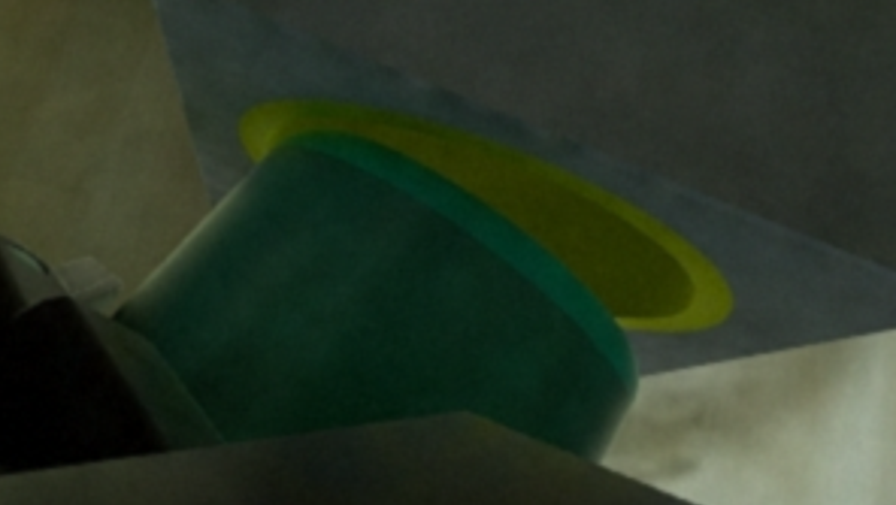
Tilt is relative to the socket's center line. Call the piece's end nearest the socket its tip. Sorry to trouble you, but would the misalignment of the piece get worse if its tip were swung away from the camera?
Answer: Yes
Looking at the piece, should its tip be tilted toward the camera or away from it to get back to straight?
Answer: toward
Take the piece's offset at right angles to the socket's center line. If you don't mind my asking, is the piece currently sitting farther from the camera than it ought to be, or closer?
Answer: closer
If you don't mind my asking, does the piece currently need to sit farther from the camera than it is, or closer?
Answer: farther
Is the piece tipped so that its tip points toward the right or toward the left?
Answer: Its tip points toward the right.
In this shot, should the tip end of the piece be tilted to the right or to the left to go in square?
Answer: It should be tilted to the left.
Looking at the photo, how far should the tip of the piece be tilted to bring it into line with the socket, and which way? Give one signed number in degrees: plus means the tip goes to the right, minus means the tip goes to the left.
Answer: -14°
